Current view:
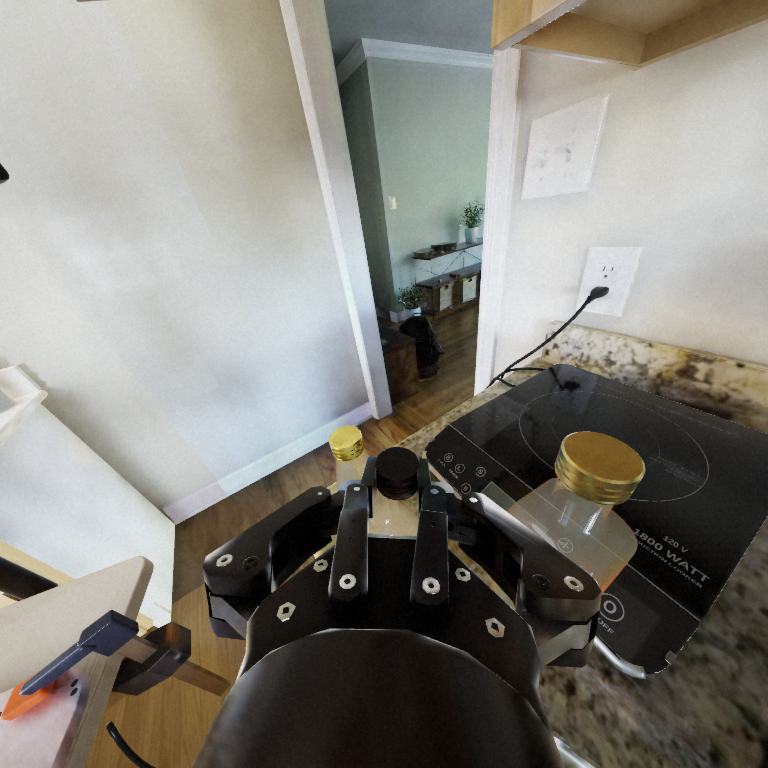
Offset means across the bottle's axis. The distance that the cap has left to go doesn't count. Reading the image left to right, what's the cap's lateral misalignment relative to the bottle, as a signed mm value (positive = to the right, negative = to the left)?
+14.9 mm
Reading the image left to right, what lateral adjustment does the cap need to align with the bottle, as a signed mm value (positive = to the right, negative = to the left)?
-14.9 mm
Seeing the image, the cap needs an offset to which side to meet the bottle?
The left
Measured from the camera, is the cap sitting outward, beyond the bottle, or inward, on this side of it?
Inward
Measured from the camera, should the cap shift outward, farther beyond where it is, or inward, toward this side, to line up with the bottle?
Outward
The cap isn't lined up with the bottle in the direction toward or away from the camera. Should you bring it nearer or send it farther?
Farther
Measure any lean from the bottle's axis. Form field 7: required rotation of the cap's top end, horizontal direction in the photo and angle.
Left, 6°
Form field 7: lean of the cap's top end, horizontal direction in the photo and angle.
Right, 6°
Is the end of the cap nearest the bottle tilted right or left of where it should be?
left
